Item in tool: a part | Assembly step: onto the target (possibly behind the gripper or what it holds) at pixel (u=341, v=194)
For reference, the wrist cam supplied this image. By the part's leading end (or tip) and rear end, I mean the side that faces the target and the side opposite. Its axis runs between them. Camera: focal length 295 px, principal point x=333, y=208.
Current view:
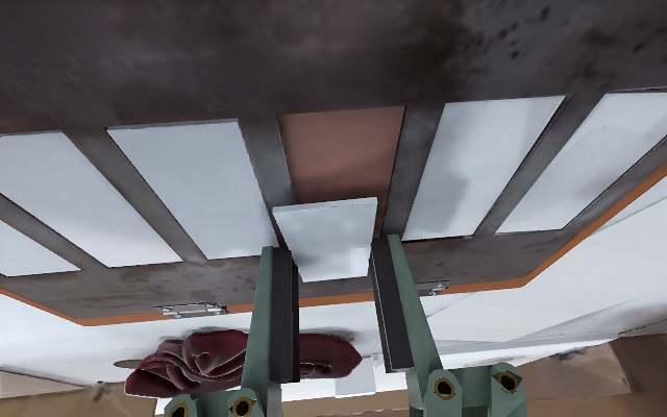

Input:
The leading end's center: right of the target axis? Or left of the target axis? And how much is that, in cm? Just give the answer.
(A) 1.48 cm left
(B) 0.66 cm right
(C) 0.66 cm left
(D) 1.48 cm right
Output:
C
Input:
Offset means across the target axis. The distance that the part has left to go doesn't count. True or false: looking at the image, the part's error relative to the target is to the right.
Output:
False
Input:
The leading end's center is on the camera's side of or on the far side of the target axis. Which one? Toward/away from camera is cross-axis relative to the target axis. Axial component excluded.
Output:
far side
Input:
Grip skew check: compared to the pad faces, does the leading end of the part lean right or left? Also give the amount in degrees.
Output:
Unclear from this view: probably between 15° left and 32° right. A closer look or another angle would help.
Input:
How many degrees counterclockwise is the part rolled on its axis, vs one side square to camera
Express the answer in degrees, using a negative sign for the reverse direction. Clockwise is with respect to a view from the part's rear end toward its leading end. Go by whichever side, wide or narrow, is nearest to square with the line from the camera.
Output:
1
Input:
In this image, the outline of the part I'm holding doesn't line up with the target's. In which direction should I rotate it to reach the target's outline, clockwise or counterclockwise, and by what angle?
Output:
Clockwise, 2°.
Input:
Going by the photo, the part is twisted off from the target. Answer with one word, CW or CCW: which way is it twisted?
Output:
CCW
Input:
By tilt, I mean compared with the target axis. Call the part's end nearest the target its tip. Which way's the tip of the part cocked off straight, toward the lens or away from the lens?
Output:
Toward
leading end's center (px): x=331, y=247
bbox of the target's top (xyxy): [275, 100, 406, 248]
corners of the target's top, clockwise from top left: x=275, y=109, x=406, y=100, x=378, y=242, x=304, y=248
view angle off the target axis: 51°
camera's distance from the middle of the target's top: 11.1 cm
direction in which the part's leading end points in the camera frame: [-0.09, -0.85, 0.52]
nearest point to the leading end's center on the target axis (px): x=343, y=206
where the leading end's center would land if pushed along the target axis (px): x=330, y=236
